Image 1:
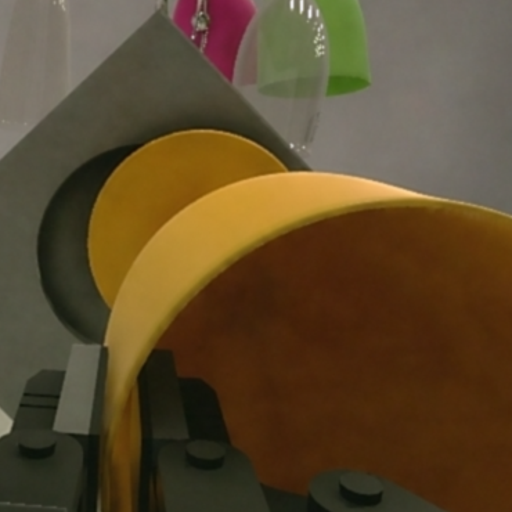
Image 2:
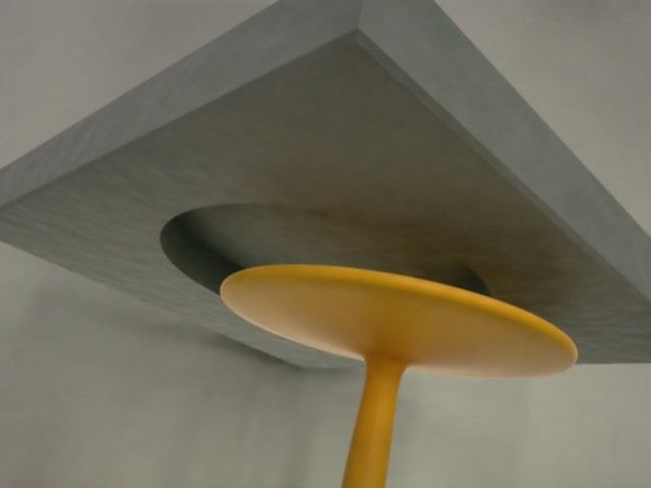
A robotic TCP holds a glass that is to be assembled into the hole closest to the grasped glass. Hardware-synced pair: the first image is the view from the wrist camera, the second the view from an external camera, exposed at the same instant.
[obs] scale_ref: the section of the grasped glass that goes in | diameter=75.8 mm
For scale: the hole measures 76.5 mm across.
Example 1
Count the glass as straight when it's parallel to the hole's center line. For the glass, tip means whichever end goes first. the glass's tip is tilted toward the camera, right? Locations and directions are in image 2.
yes
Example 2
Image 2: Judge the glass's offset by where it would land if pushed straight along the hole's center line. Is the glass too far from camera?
No
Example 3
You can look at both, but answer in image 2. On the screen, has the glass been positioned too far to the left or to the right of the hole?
It has been positioned too far to the right.
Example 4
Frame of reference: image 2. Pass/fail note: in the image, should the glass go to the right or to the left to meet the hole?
To the left
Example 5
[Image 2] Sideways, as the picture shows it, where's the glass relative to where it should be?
Too far right
